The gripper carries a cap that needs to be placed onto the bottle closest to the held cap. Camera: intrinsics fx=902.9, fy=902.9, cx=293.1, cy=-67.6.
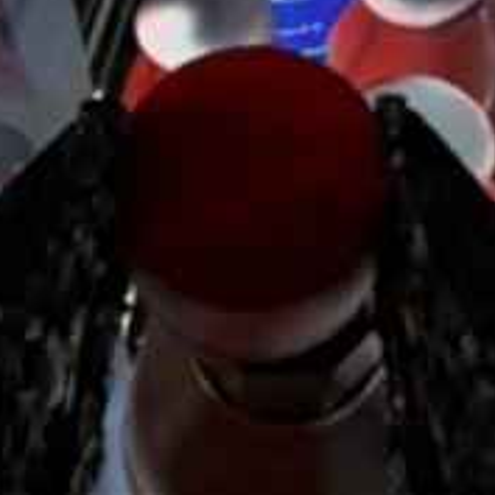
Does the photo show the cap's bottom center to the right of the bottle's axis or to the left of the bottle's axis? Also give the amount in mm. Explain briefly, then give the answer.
Bottom at (253, 217), bottle at (287, 273)
Gap along the axis ≈ 8.2 mm
Pushed straight on, it lands at (255, 252)
Its miss has a component of 31.7 px to the left
Scale that way ≈ 8.23 px/mm
Offset = 31.7 / 8.23 = 3.9 mm
Answer: left, 3.9 mm
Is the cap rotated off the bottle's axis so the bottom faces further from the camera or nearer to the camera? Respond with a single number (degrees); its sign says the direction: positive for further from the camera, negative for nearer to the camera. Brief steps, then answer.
If it were straight, the cap would be seen about 30° from end-on
It's seen about 20° from end-on
Its top leans 30 - 20 = 10° nearer to the camera, so its bottom points further from the camera
Answer: 10
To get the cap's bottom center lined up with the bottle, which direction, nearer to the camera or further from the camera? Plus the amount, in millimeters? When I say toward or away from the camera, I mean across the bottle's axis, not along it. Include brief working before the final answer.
Bottom at (253, 217), bottle at (287, 273)
Gap along the axis ≈ 8.2 mm
Pushed straight on, it lands at (255, 252)
Its miss has a component of 21.9 px further from the camera
Scale that way ≈ 7.78 px/mm
Offset = 21.9 / 7.78 = 2.8 mm
Answer: nearer, 2.8 mm
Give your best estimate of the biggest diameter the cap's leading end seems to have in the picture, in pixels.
267 px
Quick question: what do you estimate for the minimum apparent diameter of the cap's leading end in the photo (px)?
261 px
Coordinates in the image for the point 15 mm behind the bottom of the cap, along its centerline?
(251, 166)
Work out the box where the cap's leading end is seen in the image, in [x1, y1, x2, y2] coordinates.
[121, 97, 386, 361]
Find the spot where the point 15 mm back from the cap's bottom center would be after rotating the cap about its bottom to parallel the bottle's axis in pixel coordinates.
(250, 143)
